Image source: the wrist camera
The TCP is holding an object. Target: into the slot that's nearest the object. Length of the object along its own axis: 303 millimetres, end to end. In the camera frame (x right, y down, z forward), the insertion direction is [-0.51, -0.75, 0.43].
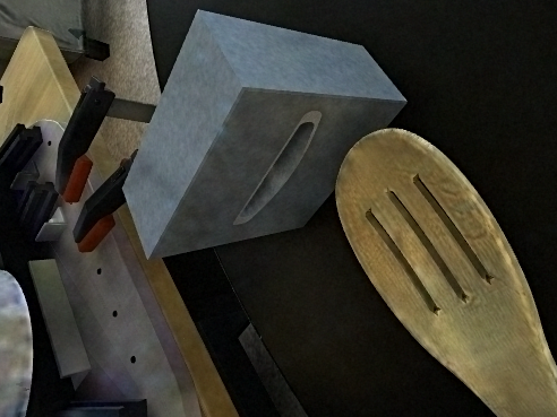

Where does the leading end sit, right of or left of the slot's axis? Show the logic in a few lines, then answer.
Leading end at (355, 144), slot at (279, 173)
Gap along the axis ≈ 8.0 mm
Pushed straight in, it lands at (345, 129)
Its miss has a component of 78.8 px right
Scale that way ≈ 2.5 px/mm
Offset = 78.8 / 2.5 = 31.5 mm
Answer: right

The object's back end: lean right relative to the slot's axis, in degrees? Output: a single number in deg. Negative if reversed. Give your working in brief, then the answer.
Leading end at (355, 144)
50 mm back along its center line: (429, 253)
If it were straight, that would be at (429, 251)
The difference has a component of 1.0 px right
At about 2.84 px/mm, that's 1.0 / 2.84 = 0.4 mm
Its back end leans asin(0.4 / 50) = 0° that way
Answer: 0

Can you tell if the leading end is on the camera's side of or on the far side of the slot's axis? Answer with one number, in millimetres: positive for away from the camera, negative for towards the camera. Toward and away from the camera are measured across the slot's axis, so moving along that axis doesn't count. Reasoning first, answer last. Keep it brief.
Leading end at (355, 144), slot at (279, 173)
Gap along the axis ≈ 8.0 mm
Pushed straight in, it lands at (345, 129)
Its miss has a component of 2.7 px towards the camera
Scale that way ≈ 1.18 px/mm
Offset = 2.7 / 1.18 = 2.3 mm
Answer: -2.3

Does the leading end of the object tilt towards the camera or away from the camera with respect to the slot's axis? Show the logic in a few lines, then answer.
If it were straight, the object would be seen about 64° from end-on
It's seen about 71° from end-on
Its back end leans 71 - 64 = 7° away from the camera, so its leading end points towards the camera
Answer: towards
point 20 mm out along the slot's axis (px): (302, 213)
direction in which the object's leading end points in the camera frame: [-0.53, -0.79, 0.32]
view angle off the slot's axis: 62°
